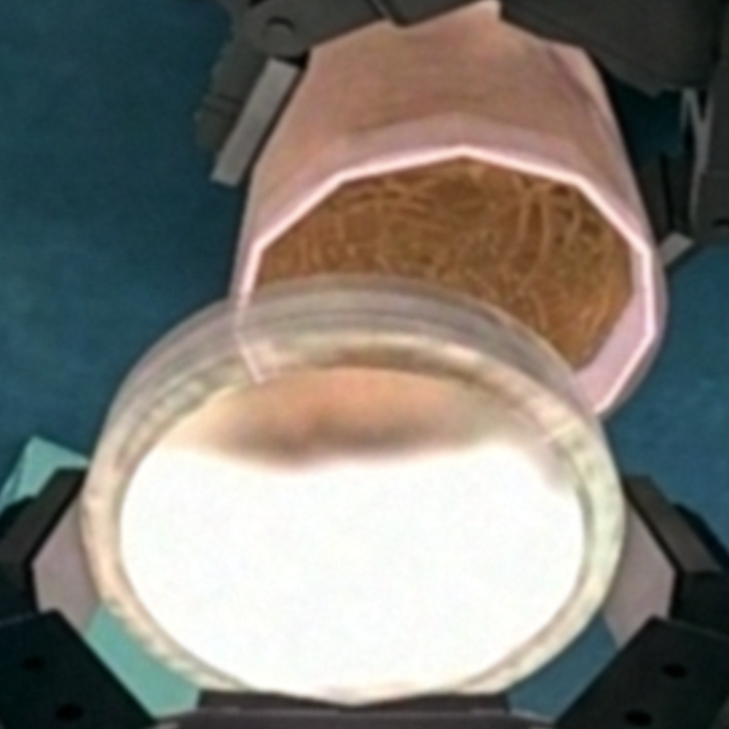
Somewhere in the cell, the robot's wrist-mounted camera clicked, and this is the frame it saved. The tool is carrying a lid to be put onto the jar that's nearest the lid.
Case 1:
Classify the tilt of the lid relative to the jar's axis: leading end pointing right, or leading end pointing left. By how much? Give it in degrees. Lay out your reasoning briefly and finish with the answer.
Leading end at (352, 500)
10 mm back along its center line: (352, 543)
If it were straight, that would be at (352, 551)
The difference has a component of 0.7 px right
At about 6.42 px/mm, that's 0.7 / 6.42 = 0.1 mm
Its back end leans asin(0.1 / 10) = 1° that way, so its leading end points left
Answer: left, 1 degree
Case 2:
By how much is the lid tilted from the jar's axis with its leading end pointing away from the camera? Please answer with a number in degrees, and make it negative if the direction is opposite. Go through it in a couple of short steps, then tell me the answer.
If it were straight, the lid would be seen about 53° from end-on
It's seen about 42° from end-on
Its back end leans 53 - 42 = 11° toward the camera, so its leading end points away from the camera
Answer: 11
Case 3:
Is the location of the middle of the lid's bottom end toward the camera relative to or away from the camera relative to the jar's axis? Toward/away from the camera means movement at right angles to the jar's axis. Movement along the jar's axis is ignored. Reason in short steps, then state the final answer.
Leading end at (352, 500), jar at (442, 332)
Gap along the axis ≈ 29.2 mm
Pushed straight on, it lands at (352, 372)
Its miss has a component of 36.6 px away from the camera
Scale that way ≈ 3.98 px/mm
Offset = 36.6 / 3.98 = 9.2 mm
Answer: away
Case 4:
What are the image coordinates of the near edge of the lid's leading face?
(332, 273)
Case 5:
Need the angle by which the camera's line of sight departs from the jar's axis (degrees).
43 degrees
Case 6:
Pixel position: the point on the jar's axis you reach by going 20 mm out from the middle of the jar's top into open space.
(450, 416)
